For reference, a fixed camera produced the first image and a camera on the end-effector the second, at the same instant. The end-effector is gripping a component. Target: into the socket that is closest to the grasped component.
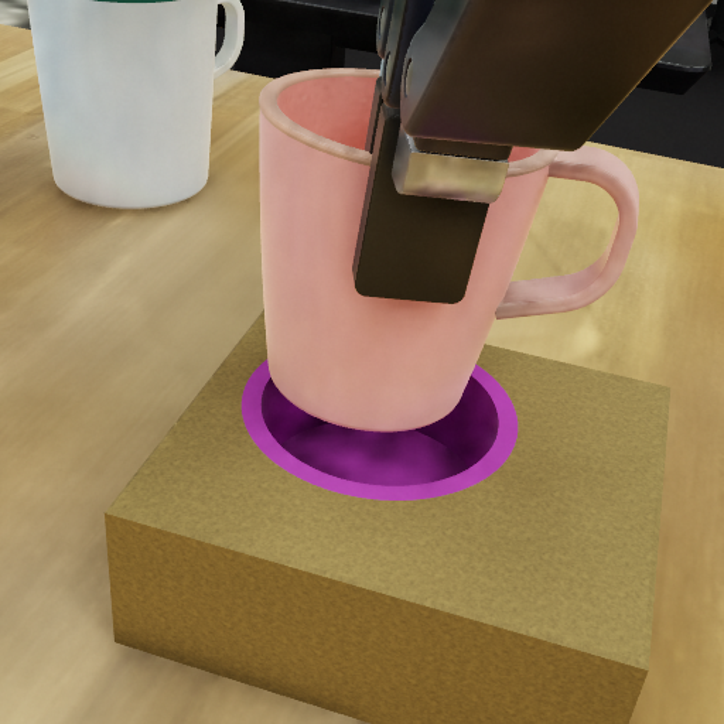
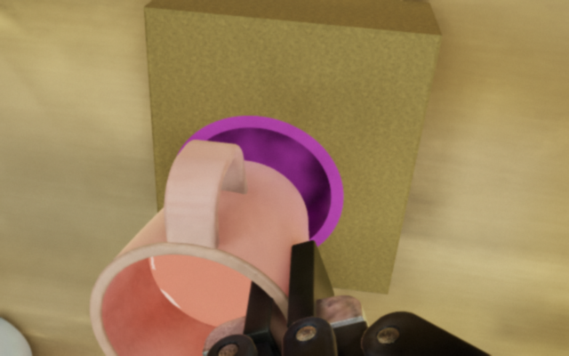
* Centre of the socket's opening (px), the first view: x=380, y=407
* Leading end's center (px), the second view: x=247, y=213
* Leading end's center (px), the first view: x=364, y=378
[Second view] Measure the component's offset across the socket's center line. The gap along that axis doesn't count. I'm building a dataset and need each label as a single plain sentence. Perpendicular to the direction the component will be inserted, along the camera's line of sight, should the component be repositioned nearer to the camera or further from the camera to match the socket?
It should be repositioned nearer to the camera.
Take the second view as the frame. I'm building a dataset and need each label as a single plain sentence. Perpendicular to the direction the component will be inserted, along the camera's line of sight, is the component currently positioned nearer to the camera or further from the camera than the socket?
It is positioned further from the camera.
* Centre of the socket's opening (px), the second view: x=256, y=195
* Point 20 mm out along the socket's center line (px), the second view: x=247, y=225
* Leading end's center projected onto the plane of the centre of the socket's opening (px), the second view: x=249, y=205
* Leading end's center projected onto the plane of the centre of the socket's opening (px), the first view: x=362, y=396
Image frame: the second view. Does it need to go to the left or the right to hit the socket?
right
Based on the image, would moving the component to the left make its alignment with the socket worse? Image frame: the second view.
Yes
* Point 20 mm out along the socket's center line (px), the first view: x=388, y=338
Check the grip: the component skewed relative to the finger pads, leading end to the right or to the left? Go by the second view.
Right
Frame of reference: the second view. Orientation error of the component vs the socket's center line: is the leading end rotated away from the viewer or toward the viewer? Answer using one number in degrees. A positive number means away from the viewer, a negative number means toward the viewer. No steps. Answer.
2
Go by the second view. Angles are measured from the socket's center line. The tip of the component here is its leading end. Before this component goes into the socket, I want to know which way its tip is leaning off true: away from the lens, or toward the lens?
Away from the lens
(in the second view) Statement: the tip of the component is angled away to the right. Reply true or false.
true
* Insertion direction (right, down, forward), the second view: [0.11, -0.52, 0.85]
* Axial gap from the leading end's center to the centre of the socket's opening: 5.6 mm
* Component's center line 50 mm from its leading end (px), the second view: x=210, y=299
